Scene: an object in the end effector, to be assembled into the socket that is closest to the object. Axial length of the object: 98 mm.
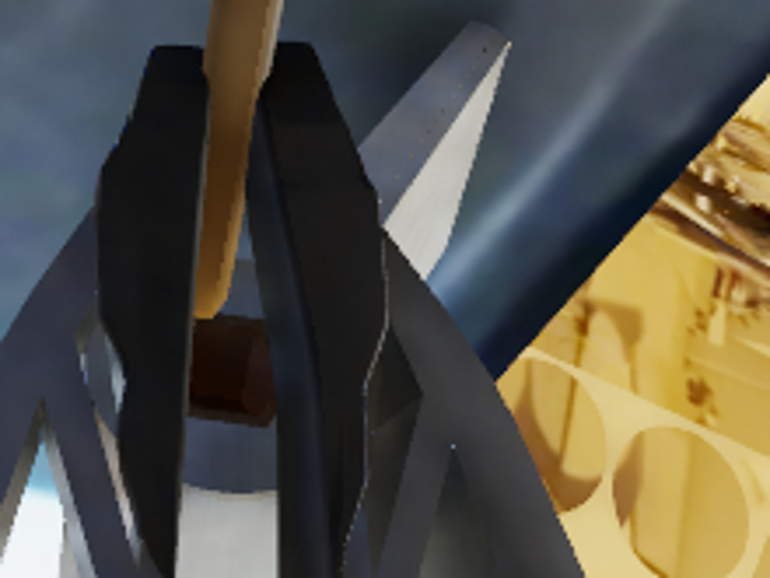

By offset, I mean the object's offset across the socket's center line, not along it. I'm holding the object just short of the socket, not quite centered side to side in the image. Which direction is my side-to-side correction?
Rightward.
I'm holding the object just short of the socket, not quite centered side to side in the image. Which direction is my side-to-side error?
Leftward.
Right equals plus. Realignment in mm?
3.4 mm
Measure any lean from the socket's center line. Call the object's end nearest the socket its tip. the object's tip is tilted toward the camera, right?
no
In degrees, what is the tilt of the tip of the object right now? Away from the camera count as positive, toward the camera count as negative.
+8°
